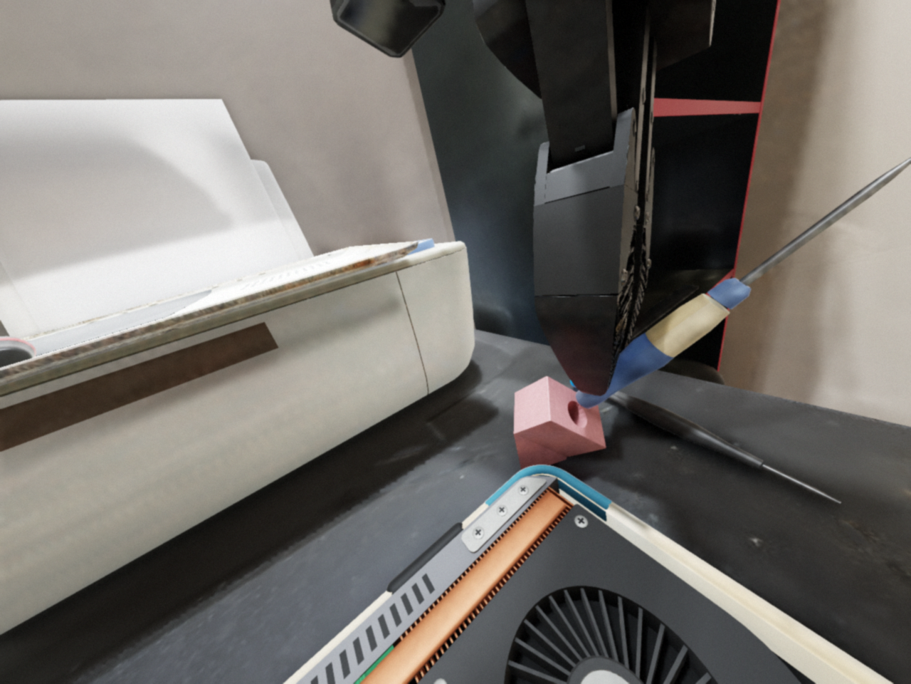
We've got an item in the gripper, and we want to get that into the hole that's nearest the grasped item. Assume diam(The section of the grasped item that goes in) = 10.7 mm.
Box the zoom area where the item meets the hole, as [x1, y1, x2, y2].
[530, 360, 650, 480]
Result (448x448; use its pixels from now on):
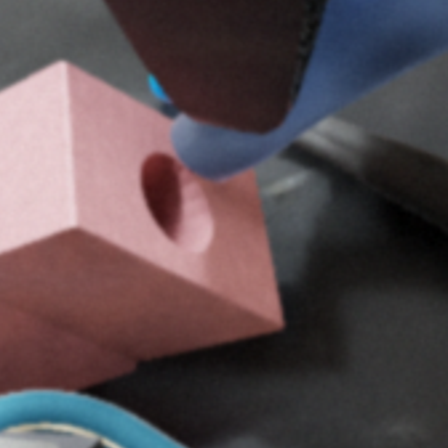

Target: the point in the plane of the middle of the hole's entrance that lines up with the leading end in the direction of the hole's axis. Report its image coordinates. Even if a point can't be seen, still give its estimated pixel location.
(179, 162)

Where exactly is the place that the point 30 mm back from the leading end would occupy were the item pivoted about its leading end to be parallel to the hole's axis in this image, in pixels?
(418, 70)

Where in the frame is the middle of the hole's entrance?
(177, 201)

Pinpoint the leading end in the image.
(189, 158)

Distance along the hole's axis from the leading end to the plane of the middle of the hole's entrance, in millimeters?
1.6 mm

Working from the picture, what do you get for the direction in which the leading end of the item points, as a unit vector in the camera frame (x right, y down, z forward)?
[-0.40, 0.65, 0.64]

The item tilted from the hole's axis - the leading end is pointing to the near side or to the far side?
Far side

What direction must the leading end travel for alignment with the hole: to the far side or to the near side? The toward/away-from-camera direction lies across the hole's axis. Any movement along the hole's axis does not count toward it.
Near side

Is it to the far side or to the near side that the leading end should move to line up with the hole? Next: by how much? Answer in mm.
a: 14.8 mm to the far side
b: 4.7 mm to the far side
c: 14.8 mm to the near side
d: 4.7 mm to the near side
d

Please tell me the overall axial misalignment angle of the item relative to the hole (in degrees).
12.5°
